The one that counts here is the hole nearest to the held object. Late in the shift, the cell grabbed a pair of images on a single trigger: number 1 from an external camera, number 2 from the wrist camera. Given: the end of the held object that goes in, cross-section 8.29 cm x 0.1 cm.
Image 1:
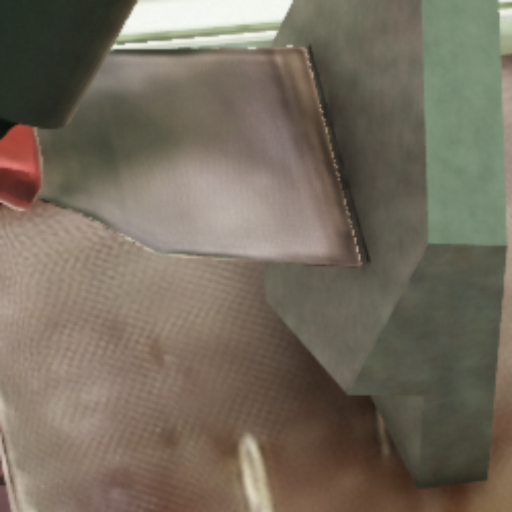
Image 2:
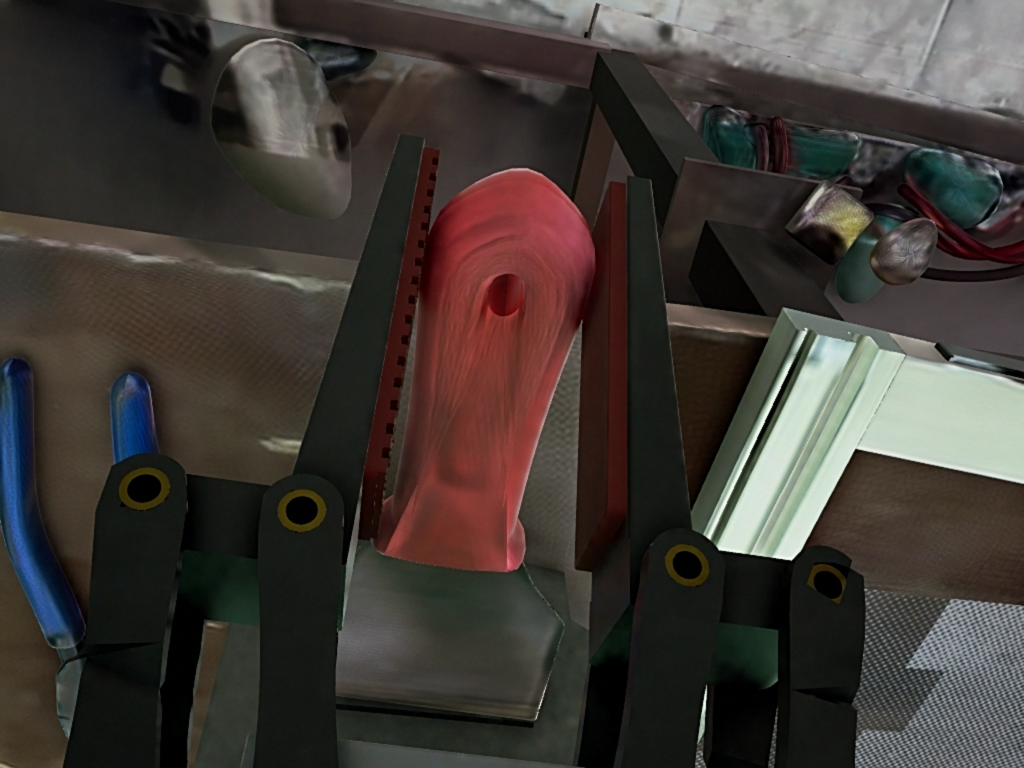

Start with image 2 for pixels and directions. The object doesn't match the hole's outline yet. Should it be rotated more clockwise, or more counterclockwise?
It should be rotated more counterclockwise.
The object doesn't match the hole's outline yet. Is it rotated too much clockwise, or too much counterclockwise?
It's rotated too much clockwise.
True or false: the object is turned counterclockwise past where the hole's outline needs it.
False
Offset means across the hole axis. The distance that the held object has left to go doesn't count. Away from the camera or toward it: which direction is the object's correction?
Toward the camera.
